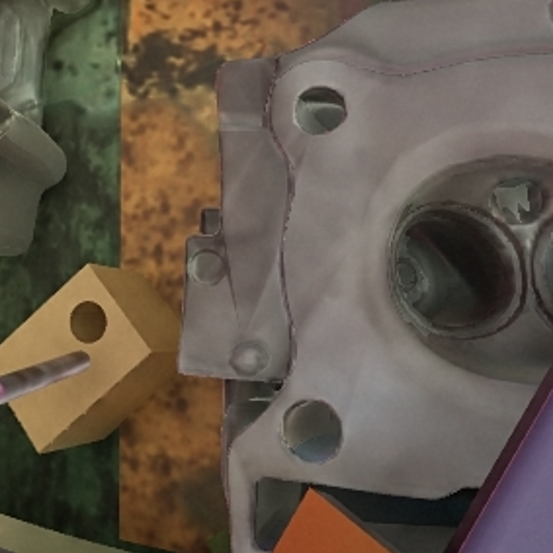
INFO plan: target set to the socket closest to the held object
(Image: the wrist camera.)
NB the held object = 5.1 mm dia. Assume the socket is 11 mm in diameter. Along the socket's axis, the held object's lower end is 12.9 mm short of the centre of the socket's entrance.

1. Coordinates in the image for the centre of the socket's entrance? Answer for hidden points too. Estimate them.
(88, 322)
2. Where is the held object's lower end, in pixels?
(82, 360)
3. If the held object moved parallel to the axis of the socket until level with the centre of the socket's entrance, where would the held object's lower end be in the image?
(103, 359)
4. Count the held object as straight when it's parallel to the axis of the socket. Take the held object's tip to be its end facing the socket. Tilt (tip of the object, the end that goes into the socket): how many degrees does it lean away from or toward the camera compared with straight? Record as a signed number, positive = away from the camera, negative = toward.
8.3°
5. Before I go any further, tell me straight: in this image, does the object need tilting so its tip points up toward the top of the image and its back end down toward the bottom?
No
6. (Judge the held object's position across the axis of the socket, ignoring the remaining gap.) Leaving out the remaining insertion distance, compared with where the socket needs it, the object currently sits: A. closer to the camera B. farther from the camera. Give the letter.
A
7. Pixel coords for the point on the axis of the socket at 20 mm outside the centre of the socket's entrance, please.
(53, 320)
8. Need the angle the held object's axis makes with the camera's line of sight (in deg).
18.3 degrees
